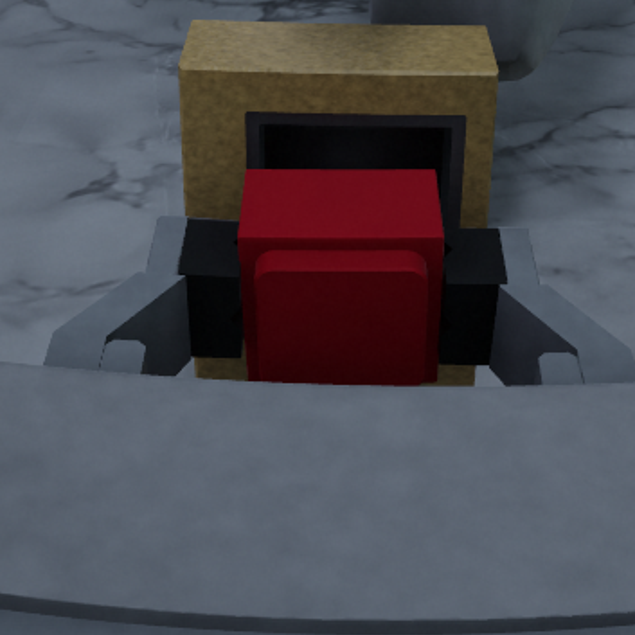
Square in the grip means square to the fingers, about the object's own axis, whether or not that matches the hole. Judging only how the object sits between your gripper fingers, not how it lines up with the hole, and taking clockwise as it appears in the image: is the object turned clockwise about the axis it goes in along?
No
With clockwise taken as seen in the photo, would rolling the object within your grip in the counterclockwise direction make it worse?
Yes
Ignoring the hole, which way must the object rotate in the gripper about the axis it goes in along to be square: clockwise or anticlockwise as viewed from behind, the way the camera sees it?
clockwise
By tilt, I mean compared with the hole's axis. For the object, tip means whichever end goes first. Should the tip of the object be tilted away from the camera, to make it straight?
Yes
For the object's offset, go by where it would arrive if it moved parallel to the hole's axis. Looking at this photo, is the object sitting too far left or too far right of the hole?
It's sitting too far left.
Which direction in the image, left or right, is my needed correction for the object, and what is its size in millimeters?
Right, 2 mm
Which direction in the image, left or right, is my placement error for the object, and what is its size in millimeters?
Left, 2 mm
